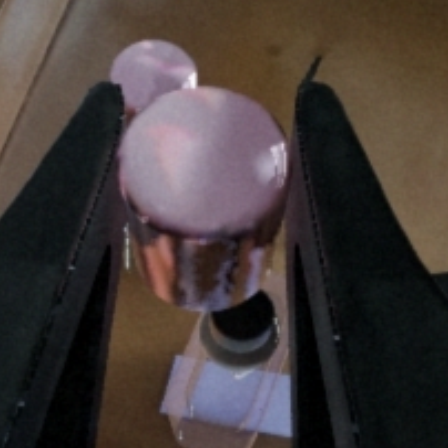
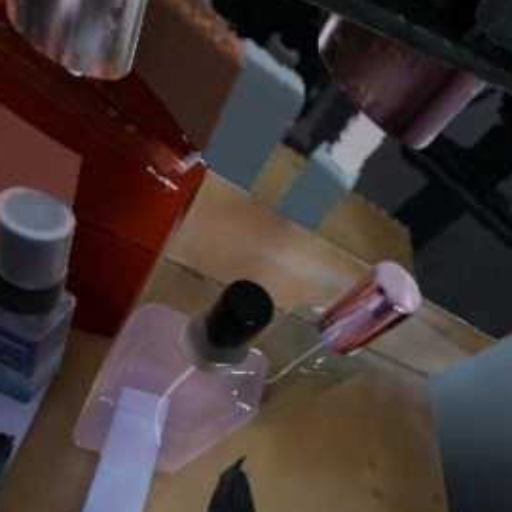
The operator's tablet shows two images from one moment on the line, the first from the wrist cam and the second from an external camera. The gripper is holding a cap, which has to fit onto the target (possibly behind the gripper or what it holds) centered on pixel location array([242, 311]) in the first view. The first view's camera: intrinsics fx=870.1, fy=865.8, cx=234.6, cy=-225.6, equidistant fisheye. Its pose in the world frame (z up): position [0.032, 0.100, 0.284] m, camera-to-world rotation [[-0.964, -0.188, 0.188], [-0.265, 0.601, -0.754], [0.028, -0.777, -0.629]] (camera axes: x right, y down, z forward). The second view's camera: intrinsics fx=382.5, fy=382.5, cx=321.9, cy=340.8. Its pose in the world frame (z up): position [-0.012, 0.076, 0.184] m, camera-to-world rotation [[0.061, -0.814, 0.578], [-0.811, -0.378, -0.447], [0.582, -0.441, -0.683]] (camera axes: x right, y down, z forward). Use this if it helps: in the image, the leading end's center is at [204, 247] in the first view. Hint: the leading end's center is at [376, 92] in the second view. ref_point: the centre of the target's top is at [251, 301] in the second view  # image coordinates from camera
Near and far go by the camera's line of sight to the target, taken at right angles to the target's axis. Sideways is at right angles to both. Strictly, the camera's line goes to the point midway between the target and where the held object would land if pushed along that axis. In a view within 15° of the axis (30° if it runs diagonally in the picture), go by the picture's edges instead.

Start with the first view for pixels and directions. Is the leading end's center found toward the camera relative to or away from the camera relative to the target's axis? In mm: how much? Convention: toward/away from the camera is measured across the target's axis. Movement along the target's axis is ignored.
toward, 2.7 mm
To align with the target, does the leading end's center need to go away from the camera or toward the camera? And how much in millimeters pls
away, 2.7 mm
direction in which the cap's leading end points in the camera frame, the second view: [-0.58, 0.44, 0.69]
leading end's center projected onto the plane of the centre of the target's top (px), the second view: [238, 271]
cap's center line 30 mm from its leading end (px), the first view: [204, 157]
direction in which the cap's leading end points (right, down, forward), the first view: [-0.03, 0.77, 0.63]
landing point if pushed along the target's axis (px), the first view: [205, 322]
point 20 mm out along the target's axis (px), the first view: [247, 279]
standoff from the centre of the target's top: 41.7 mm
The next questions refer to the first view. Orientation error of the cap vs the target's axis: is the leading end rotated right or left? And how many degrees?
0 deg
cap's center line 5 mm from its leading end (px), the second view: [404, 56]
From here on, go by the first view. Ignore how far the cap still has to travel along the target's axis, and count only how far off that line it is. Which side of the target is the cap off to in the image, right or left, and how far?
Left, 6.5 mm
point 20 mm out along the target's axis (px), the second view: [306, 239]
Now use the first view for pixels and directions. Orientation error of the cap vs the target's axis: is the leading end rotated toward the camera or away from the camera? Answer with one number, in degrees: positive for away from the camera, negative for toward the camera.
0
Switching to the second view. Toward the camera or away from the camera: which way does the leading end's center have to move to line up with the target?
toward
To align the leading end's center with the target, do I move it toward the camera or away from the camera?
toward
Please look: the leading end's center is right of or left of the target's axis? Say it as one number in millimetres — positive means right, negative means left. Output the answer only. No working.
-5.6
